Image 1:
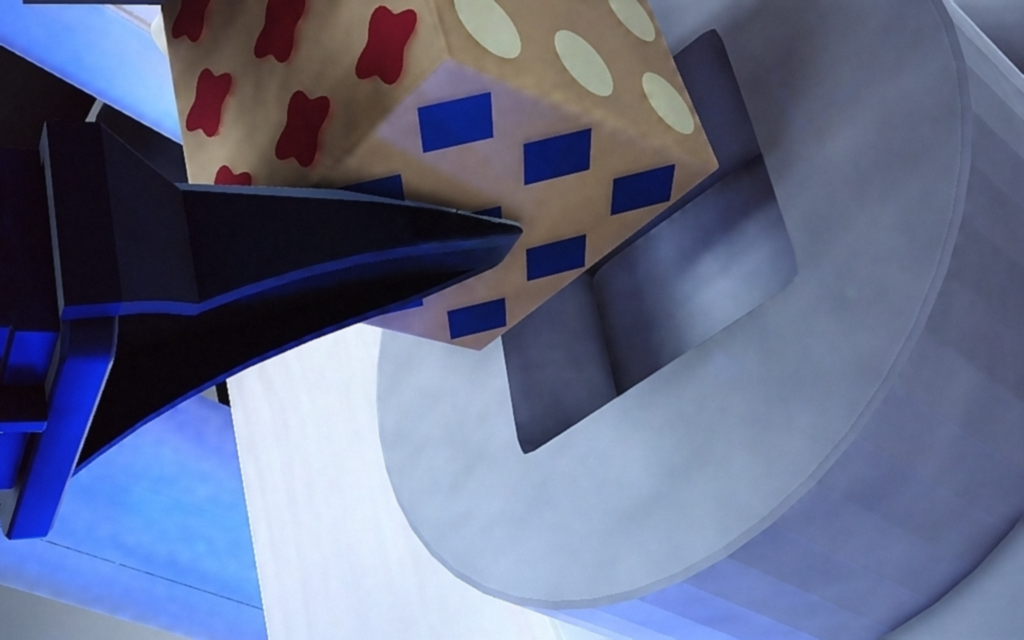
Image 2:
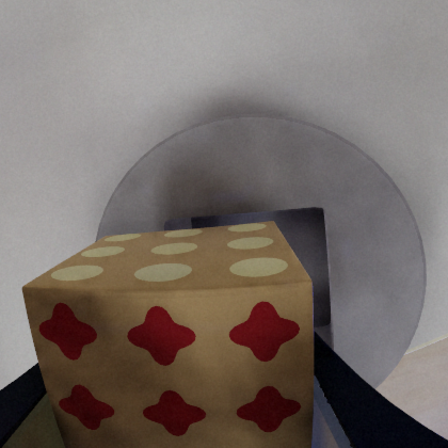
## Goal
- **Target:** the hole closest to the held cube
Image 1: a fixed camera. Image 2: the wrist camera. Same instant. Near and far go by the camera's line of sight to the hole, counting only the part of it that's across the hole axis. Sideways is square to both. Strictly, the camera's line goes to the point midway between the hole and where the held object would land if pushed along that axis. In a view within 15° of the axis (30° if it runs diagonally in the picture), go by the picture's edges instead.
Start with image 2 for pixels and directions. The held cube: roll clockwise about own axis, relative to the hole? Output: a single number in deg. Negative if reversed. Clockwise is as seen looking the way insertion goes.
0.9
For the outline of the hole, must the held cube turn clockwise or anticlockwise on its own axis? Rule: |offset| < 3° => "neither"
neither
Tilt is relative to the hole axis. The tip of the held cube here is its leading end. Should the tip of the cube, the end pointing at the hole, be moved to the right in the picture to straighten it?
Yes
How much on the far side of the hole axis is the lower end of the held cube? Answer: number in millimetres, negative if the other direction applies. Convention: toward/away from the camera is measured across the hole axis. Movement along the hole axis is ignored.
8.9
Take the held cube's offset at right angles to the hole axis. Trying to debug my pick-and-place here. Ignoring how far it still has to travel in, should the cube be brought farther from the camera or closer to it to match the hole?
Closer
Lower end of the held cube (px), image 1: (548, 136)
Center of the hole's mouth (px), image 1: (619, 237)
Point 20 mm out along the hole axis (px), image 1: (541, 187)
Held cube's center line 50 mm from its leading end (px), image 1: (320, 43)
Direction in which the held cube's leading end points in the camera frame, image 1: [0.70, 0.18, 0.69]
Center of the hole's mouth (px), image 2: (248, 293)
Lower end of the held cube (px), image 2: (196, 308)
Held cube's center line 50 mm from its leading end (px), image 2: (178, 394)
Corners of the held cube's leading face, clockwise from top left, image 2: (104, 233), (274, 219), (284, 368), (130, 377)
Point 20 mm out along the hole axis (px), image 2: (238, 313)
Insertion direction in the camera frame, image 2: [0.24, 0.06, 0.97]
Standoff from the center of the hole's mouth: 15.4 mm
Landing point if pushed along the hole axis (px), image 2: (208, 294)
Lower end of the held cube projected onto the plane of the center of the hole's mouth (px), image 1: (606, 175)
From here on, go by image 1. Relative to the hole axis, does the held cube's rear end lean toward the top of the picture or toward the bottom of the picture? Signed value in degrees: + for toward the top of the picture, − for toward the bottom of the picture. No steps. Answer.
-8.9
